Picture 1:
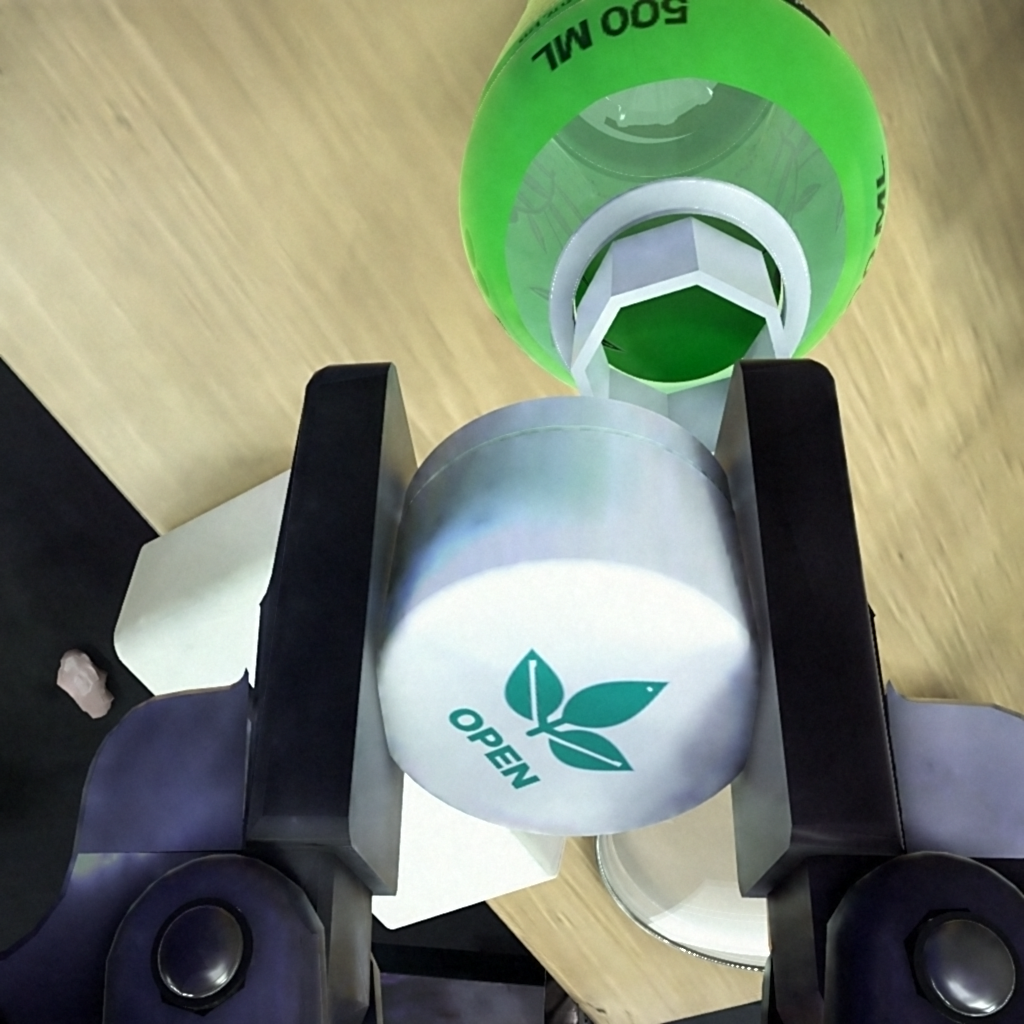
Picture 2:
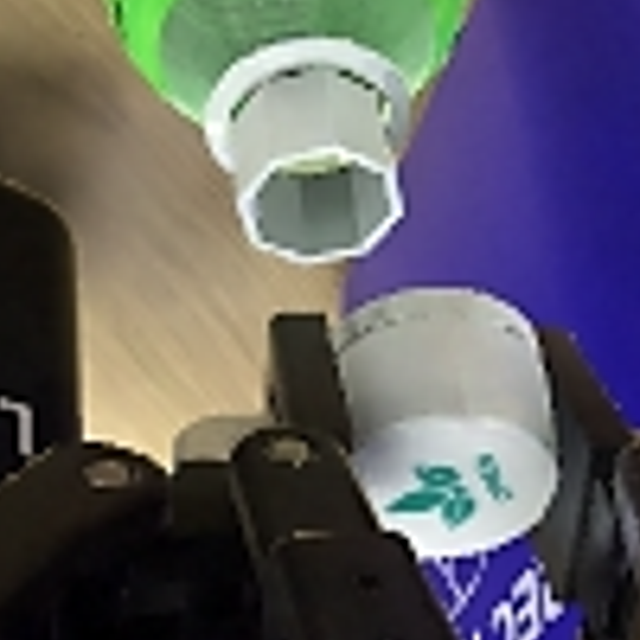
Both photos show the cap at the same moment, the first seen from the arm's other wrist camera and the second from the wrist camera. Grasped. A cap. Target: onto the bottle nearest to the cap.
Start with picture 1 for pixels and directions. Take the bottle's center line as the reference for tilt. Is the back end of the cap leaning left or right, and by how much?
Right, 3°
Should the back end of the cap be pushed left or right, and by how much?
Left, 3°
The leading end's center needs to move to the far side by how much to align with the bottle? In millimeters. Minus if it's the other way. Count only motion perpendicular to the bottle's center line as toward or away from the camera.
-1
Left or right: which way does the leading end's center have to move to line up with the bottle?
Right
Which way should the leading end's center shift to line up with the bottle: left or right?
Right
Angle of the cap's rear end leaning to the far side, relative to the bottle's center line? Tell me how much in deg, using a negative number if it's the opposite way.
+5
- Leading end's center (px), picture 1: (568, 537)
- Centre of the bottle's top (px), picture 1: (683, 377)
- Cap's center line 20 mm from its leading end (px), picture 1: (569, 712)
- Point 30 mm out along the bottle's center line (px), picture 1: (698, 534)
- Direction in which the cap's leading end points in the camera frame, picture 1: [0.04, -0.62, 0.79]
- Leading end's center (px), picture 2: (426, 366)
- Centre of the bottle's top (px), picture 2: (320, 208)
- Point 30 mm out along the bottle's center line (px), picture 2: (341, 374)
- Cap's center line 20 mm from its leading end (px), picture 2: (442, 490)
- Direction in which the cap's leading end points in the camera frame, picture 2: [0.00, -0.76, 0.65]
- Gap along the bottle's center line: 29 mm
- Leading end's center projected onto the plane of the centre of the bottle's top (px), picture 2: (397, 204)
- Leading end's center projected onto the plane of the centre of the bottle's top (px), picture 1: (581, 384)
